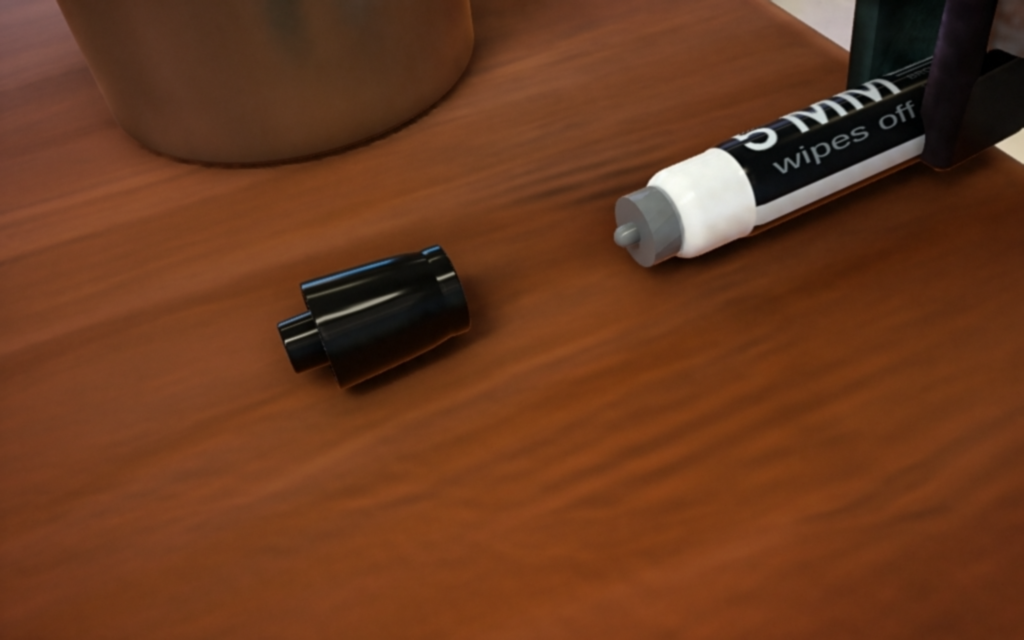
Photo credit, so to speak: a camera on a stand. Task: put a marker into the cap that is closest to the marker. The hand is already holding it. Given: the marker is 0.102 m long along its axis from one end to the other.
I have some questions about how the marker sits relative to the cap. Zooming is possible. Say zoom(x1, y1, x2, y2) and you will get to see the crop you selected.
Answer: zoom(330, 80, 860, 610)
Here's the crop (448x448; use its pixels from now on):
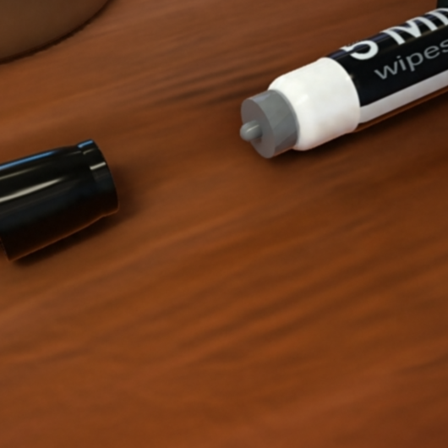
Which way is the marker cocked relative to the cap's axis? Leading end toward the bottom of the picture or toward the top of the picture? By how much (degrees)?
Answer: 2.3° down
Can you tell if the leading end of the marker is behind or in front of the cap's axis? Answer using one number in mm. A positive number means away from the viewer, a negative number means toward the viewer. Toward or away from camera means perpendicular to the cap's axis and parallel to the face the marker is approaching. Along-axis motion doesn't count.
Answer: -2.3
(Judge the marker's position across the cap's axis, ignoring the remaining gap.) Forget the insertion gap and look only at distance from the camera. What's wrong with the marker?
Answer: Too close to the camera.
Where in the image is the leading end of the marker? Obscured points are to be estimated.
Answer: (241, 135)
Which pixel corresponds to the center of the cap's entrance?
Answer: (103, 175)
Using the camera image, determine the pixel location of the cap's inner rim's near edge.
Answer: (110, 172)
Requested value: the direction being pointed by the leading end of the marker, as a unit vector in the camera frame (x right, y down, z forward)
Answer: [-0.89, 0.39, -0.23]
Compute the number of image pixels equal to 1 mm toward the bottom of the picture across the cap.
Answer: 5.1
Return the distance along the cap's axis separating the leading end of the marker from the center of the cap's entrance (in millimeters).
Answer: 29.1
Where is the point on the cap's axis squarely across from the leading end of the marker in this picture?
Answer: (233, 126)
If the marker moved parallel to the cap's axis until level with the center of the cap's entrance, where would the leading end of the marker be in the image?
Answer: (109, 185)
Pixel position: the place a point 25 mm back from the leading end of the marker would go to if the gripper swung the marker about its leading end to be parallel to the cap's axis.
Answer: (343, 96)
